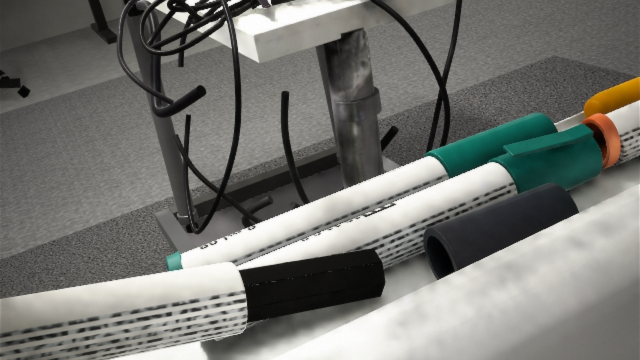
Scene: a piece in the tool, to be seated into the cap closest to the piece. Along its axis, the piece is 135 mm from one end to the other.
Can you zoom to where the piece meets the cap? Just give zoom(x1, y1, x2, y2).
zoom(200, 60, 500, 360)
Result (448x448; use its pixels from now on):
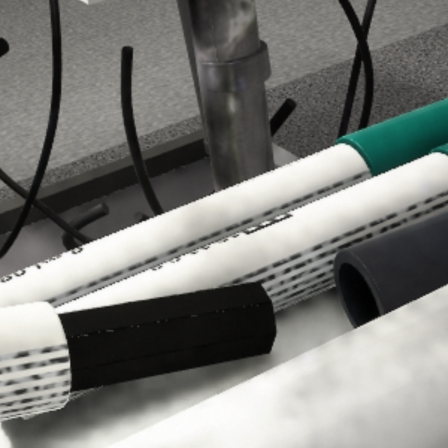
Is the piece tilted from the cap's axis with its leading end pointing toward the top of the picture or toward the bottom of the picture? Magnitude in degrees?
Down, 10 degrees
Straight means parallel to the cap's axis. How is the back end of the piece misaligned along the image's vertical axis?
Tilted up
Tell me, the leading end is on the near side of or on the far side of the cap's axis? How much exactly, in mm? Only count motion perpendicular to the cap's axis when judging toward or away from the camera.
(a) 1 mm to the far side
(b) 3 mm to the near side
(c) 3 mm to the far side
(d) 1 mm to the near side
b
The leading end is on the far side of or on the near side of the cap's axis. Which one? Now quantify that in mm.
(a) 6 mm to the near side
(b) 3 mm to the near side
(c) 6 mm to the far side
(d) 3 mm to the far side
b
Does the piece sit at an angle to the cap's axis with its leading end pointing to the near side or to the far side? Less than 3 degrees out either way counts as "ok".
Far side
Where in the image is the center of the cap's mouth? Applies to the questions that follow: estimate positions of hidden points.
(361, 300)
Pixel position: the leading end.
(257, 317)
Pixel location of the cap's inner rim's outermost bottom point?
(377, 339)
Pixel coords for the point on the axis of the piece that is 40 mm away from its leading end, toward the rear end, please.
(44, 356)
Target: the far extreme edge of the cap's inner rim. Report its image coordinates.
(347, 305)
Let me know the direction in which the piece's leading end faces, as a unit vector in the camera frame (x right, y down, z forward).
[0.91, -0.11, 0.40]
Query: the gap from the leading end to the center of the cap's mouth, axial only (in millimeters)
21 mm
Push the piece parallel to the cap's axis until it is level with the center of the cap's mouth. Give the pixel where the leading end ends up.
(357, 277)
